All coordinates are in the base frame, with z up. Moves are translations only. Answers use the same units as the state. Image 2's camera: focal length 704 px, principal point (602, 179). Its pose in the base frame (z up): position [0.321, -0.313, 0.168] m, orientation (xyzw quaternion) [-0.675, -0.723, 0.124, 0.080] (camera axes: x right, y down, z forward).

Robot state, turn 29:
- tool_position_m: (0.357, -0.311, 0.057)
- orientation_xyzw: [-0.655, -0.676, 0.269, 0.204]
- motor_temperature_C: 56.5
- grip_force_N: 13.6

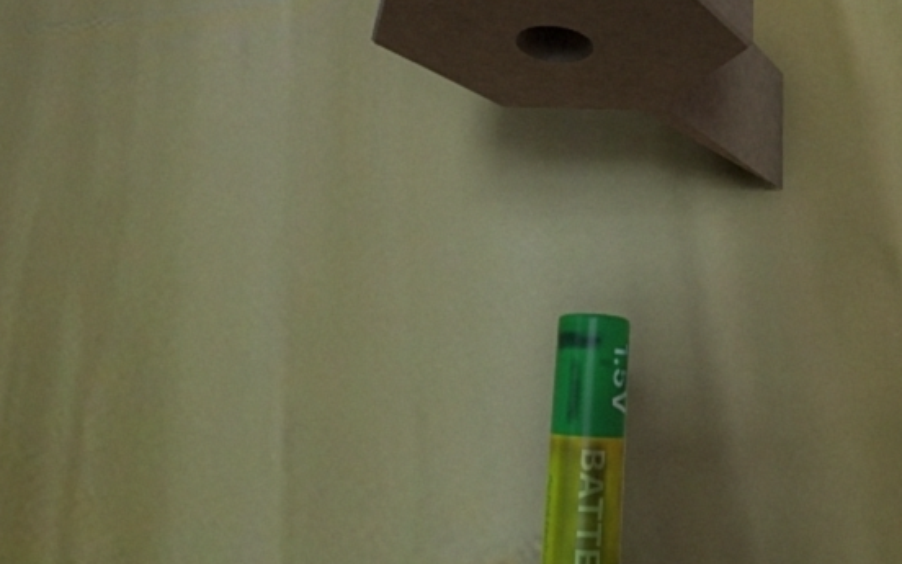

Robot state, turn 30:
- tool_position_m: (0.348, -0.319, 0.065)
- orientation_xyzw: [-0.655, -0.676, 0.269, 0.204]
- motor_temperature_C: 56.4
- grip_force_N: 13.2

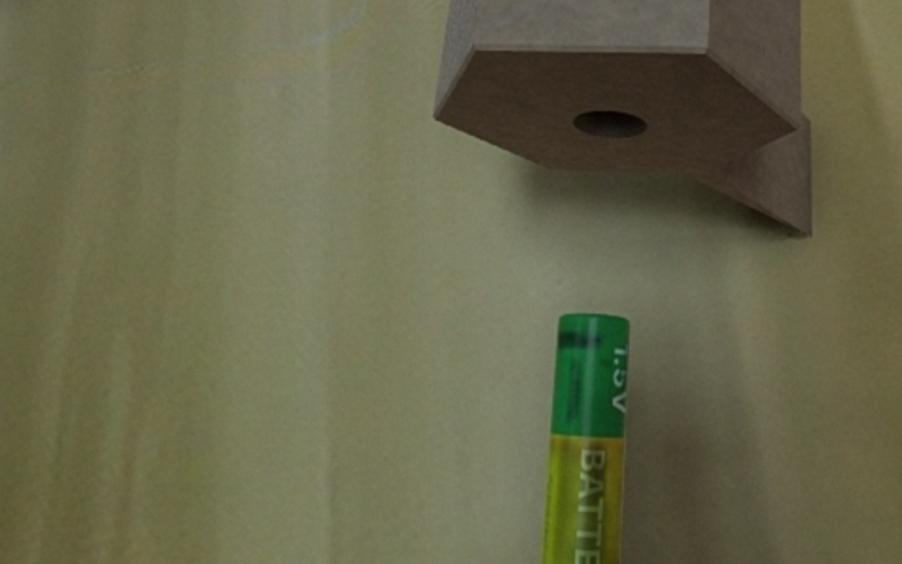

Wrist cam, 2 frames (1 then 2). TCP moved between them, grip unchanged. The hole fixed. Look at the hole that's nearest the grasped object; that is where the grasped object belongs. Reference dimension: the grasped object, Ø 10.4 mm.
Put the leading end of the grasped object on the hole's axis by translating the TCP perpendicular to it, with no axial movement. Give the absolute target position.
(0.348, -0.319, 0.068)
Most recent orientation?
[-0.655, -0.676, 0.269, 0.204]
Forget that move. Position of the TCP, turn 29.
(0.357, -0.311, 0.057)
